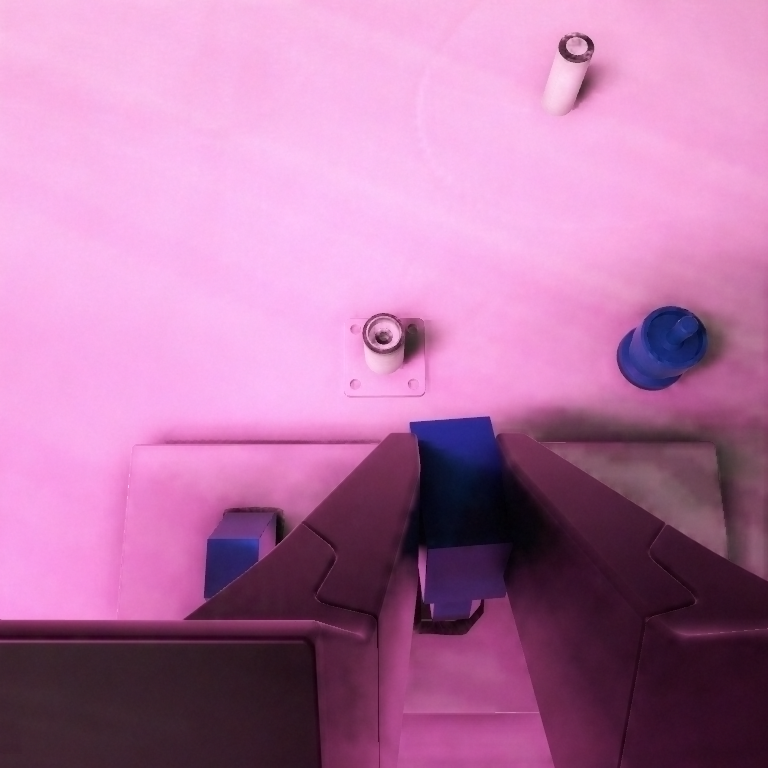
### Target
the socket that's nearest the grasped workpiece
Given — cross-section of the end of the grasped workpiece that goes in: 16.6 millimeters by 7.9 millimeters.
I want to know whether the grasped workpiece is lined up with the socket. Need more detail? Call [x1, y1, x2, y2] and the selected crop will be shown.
[290, 460, 550, 720]
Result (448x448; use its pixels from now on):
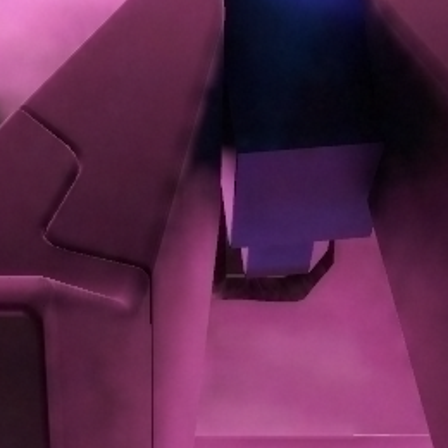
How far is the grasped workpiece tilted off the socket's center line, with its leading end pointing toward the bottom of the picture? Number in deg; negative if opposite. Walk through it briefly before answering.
Leading end at (274, 191)
20 mm back along its center line: (289, 76)
If it were straight, that would be at (294, 187)
The difference has a component of 113.0 px toward the top of the picture
At about 12.44 px/mm, that's 113.0 / 12.44 = 9.1 mm
Its rear end leans asin(9.1 / 20) = 27° that way, so its leading end points toward the bottom of the picture
Final answer: 27
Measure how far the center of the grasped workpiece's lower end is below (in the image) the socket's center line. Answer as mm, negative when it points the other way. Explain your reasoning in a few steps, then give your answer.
Leading end at (274, 191), socket at (268, 191)
Gap along the axis ≈ 18.7 mm
Pushed straight in, it lands at (261, 194)
Its miss has a component of 3.8 px toward the bottom of the picture
Scale that way ≈ 9.4 px/mm
Offset = 3.8 / 9.4 = 0.4 mm
Final answer: 0.4
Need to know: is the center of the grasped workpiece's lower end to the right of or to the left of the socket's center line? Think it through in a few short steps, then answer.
Leading end at (274, 191), socket at (268, 191)
Gap along the axis ≈ 18.7 mm
Pushed straight in, it lands at (261, 194)
Its miss has a component of 7.3 px to the left
Scale that way ≈ 9.11 px/mm
Offset = 7.3 / 9.11 = 0.8 mm
Final answer: Left
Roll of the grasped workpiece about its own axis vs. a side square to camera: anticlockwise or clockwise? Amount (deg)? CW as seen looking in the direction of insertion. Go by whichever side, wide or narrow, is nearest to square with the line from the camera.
Anticlockwise, 15°
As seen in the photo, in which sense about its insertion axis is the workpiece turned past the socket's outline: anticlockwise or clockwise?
anticlockwise
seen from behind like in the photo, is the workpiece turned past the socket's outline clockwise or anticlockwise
anticlockwise
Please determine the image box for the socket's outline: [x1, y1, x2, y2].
[223, 106, 314, 278]
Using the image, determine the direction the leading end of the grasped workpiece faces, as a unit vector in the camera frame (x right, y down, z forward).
[0.01, 0.67, 0.74]
